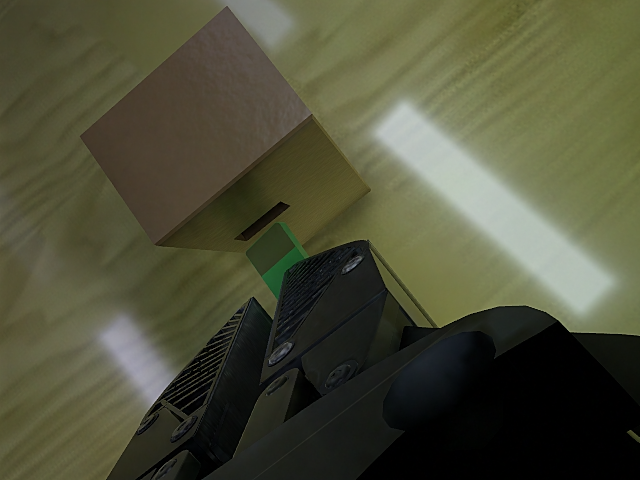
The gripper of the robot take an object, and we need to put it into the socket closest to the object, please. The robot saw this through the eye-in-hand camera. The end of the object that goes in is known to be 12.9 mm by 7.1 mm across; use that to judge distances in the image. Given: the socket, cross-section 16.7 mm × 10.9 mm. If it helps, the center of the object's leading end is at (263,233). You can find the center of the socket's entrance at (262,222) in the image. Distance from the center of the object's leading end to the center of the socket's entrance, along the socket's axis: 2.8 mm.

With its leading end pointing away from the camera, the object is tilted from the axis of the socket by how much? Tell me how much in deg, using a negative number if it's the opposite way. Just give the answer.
-6
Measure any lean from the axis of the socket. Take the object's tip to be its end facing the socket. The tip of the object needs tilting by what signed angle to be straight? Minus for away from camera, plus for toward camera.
-6°
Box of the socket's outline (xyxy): [233, 201, 290, 241]
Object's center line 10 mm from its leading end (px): (284,262)
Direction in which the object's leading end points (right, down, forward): [-0.58, -0.81, 0.06]
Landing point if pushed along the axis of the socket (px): (257,225)
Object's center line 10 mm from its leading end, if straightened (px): (284,261)
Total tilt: 6 degrees
